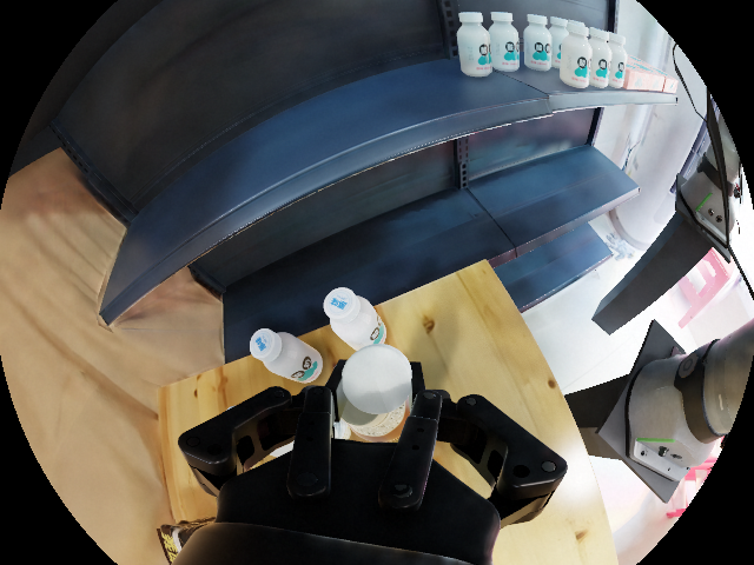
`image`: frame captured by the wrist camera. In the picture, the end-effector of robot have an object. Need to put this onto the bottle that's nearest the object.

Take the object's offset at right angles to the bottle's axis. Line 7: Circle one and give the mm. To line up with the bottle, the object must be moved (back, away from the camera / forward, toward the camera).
Back, away from the camera, 8.6 mm

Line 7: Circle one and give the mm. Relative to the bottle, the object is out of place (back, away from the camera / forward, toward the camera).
Forward, toward the camera, 8.6 mm

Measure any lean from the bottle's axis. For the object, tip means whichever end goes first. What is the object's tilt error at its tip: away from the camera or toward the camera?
The tip is off by 15° away from the camera.

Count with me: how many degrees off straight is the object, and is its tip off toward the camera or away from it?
15 degrees, away from the camera.

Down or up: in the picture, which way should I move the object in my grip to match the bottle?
down

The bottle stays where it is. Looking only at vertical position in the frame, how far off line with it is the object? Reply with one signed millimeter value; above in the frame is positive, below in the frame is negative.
+19.5 mm

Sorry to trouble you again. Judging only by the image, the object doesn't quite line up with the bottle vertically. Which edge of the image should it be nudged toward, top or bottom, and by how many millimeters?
Bottom, 19.5 mm

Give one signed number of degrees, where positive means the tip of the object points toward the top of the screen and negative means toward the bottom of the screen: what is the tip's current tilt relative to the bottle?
16
